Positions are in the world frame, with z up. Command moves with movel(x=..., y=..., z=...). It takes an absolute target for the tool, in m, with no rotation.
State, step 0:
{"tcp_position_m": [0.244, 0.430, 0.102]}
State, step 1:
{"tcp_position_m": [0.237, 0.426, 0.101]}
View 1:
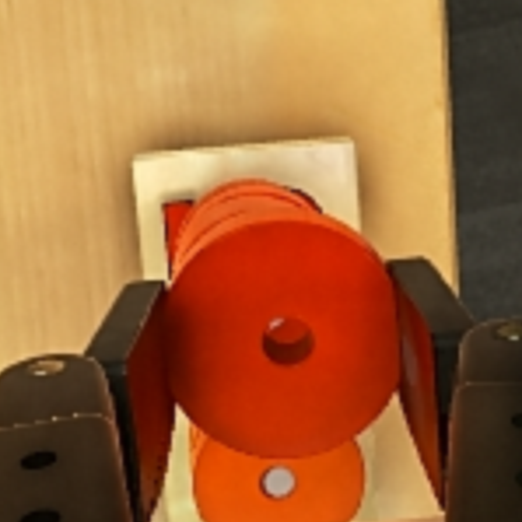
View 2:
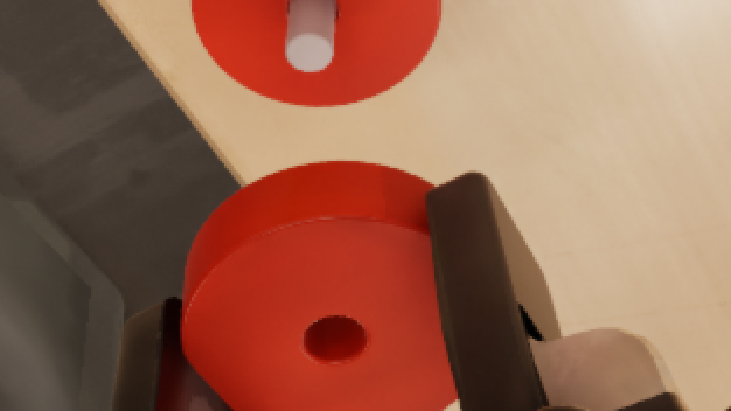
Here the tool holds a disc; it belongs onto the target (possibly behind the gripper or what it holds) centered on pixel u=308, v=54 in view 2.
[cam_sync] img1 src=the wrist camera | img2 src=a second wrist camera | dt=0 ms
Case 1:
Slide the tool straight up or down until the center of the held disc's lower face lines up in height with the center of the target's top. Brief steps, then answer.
Now at [0.237, 0.426, 0.101]
Move by [0.000, 0.000, -0.035]
x: 0.237 + 0.000 = 0.237
y: 0.426 + 0.000 = 0.426
z: 0.101 - 0.035 = 0.066
=> movel(x=0.237, y=0.426, z=0.066)
